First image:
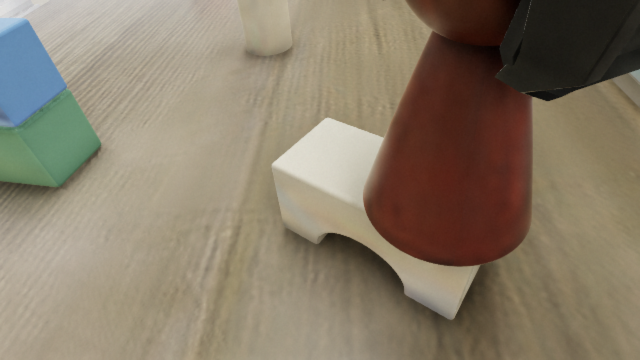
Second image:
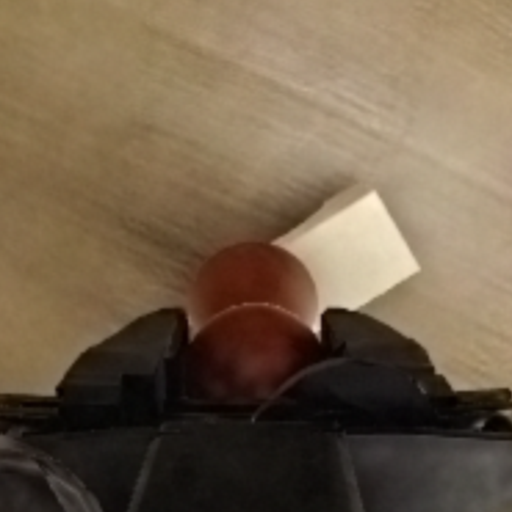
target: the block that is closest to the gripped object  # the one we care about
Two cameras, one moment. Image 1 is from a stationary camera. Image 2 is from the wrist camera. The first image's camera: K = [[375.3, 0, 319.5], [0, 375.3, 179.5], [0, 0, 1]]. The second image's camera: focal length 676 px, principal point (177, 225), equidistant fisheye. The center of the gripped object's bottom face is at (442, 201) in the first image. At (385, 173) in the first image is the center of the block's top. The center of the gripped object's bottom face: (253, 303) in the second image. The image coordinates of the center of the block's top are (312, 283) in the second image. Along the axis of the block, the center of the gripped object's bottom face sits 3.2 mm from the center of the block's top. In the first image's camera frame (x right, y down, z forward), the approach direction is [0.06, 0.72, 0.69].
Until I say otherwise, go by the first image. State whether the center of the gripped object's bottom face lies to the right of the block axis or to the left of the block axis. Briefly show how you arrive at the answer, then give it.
Leading end at (442, 201), block at (385, 173)
Gap along the axis ≈ 3.2 mm
Pushed straight on, it lands at (440, 210)
Its miss has a component of 59.6 px right
Scale that way ≈ 3.86 px/mm
Offset = 59.6 / 3.86 = 15.4 mm
Answer: right
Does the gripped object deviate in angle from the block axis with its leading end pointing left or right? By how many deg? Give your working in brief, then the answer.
Leading end at (442, 201)
30 mm back along its center line: (466, 94)
If it were straight, that would be at (467, 94)
The difference has a component of 1.5 px left
At about 5.53 px/mm, that's 1.5 / 5.53 = 0.3 mm
Its back end leans asin(0.3 / 30) = 1° that way, so its leading end points right
Answer: right, 1 degree
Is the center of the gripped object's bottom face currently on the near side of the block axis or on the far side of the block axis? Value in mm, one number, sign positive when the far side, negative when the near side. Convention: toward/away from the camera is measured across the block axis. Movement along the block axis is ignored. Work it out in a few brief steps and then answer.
The first image: leading end at (442, 201), block at (385, 173)
The second image: leading end at (253, 303), block at (312, 283)
Let g be the gap along the axis, d the offset away from the first image's camera, and s the offset to the right in the first image
s ≈ 15.4 mm
In the first image it looks -6.0 mm out along the axis: 0.73 g + 0.68 d - 0.07 s = -6.0
In the second image it looks 0.3 mm out along the axis: 0.26 g + 0.81 d + 0.53 s = 0.3
Solving: g = 3.3 mm, d = -10.8 mm
Answer: -10.8
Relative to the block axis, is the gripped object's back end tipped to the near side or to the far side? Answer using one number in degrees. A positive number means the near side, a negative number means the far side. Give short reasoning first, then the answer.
If it were straight, the gripped object would be seen about 44° from end-on
It's seen about 45° from end-on
Its back end leans 45 - 44 = 1° to the far side, so its leading end points to the near side
Answer: -1
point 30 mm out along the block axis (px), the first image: (393, 76)
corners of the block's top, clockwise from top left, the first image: (269, 164), (326, 115), (515, 183), (476, 261)
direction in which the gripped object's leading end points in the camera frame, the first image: [0.07, 0.72, 0.69]
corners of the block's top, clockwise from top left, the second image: (201, 295), (374, 188), (421, 269), (251, 371)
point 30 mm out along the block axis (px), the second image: (322, 311)
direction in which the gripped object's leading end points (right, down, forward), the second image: [0.10, -0.16, 0.98]
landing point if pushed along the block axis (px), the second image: (253, 301)
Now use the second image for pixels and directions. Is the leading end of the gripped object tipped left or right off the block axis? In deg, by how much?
left, 1 degree
